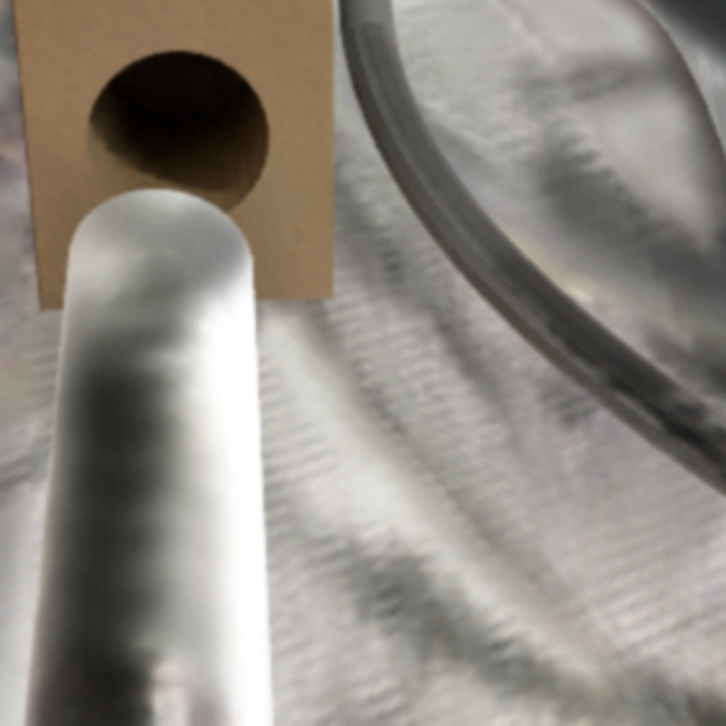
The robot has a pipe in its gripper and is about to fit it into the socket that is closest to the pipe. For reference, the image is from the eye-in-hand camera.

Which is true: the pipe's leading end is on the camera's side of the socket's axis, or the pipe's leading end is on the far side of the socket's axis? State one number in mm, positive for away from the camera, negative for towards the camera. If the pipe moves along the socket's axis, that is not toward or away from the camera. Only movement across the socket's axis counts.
+8.6

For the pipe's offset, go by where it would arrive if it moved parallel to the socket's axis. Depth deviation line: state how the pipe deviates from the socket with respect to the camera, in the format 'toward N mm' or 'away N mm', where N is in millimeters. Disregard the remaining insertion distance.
away 8.6 mm

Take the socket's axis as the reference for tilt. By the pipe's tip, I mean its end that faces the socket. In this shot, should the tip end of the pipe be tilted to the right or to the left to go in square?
It should be tilted to the left.

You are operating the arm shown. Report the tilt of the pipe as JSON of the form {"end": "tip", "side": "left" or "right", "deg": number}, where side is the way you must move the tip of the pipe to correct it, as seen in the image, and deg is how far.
{"end": "tip", "side": "left", "deg": 2}

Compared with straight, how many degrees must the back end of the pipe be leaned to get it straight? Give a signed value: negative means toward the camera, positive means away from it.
-14°

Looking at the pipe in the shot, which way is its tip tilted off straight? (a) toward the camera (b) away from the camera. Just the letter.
a
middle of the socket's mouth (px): [177, 141]
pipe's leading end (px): [160, 260]
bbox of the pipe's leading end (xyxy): [68, 184, 250, 330]
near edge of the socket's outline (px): [175, 50]
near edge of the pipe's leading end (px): [157, 184]
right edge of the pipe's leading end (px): [253, 259]
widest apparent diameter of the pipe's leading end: 182 px
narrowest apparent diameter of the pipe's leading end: 146 px
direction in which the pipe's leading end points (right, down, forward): [0.01, -0.66, 0.76]
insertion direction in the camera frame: [-0.01, -0.46, 0.89]
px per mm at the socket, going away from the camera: 7.6
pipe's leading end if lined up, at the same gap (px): [179, 191]
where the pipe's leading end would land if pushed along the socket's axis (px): [159, 205]
